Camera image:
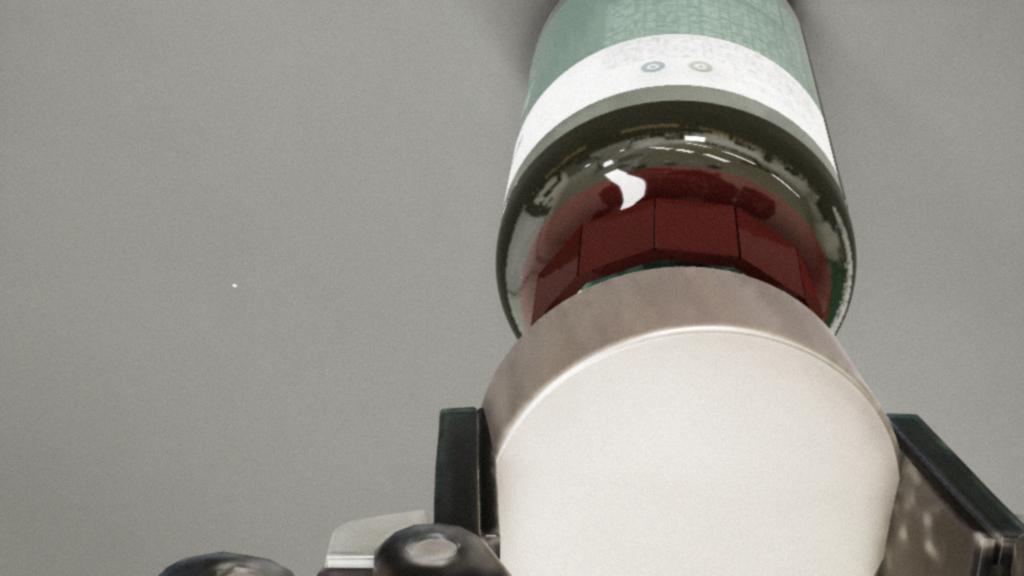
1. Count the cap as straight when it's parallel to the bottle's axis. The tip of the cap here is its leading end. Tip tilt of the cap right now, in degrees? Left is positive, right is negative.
+9°

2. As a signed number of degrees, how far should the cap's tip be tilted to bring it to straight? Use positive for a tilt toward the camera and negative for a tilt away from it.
+9°

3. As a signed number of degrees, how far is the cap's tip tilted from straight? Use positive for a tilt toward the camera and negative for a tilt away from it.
-9°

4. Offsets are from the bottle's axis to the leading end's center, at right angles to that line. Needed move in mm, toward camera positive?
-6 mm

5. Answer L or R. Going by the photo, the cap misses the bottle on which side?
L

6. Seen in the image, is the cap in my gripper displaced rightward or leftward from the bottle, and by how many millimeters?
Leftward, 1 mm

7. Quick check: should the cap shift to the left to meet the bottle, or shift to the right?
It should shift to the right.
